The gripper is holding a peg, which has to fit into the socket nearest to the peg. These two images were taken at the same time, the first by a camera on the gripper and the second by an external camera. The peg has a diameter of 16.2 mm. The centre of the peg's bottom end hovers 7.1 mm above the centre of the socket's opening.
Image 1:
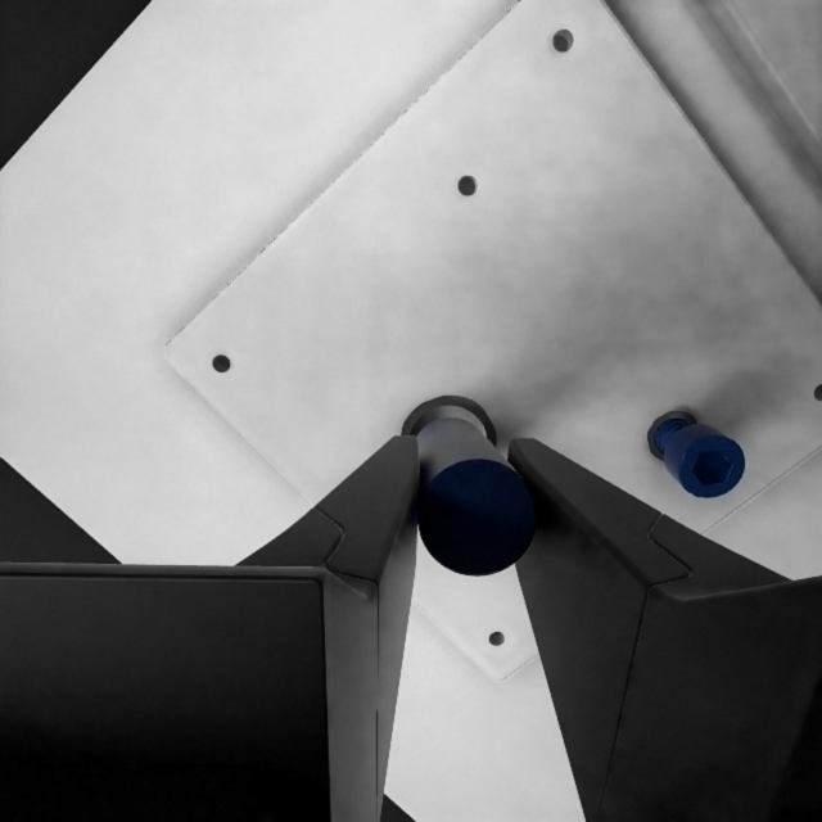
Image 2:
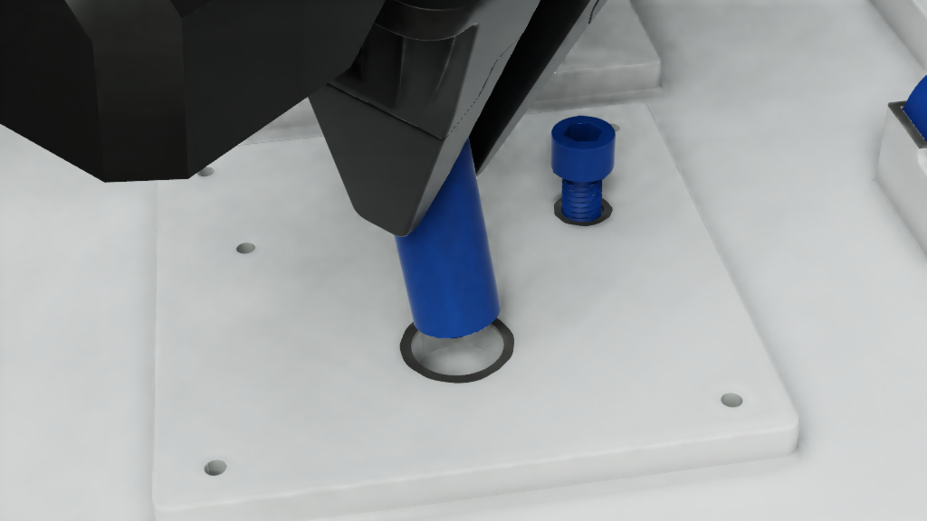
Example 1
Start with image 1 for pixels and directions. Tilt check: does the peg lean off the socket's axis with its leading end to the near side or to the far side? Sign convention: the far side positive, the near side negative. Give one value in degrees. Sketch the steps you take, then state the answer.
If it were straight, the peg would be seen about 20° from end-on
It's seen about 11° from end-on
Its back end leans 20 - 11 = 9° to the near side, so its leading end points to the far side
Final answer: 9
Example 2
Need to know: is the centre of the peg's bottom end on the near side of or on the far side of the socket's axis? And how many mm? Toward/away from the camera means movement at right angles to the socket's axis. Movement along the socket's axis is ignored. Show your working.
Image 1: leading end at (450, 455), socket at (447, 443)
Image 2: leading end at (457, 314), socket at (457, 344)
Let g be the gap along the axis, d the offset away from image 1's camera, and s the offset to the right in image 1
s ≈ 0.0 mm
In image 1 it looks 2.6 mm out along the axis: 0.33 g + 0.94 d = 2.6
In image 2 it looks 5.4 mm out along the axis: 0.76 g - 0.27 d + 0.59 s = 5.4
Solving: g = 7.2 mm, d = 0.2 mm
Final answer: 0.2 mm to the far side
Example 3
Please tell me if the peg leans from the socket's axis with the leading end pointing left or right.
Left
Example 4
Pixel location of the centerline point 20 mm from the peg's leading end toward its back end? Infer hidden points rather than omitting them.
(458, 475)
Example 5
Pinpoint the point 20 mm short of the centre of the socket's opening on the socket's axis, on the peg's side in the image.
(453, 478)
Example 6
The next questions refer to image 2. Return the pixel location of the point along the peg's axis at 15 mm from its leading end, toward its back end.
(442, 244)
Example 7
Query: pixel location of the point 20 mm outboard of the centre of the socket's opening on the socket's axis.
(453, 258)
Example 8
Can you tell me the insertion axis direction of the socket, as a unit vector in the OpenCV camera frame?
[0.03, 0.79, 0.61]
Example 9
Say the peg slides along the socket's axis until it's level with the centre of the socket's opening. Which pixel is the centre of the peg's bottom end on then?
(458, 344)
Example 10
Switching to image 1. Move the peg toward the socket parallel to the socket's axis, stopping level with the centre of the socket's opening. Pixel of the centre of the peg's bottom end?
(448, 444)
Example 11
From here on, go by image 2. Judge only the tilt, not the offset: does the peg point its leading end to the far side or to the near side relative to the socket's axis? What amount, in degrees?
7 degrees to the near side
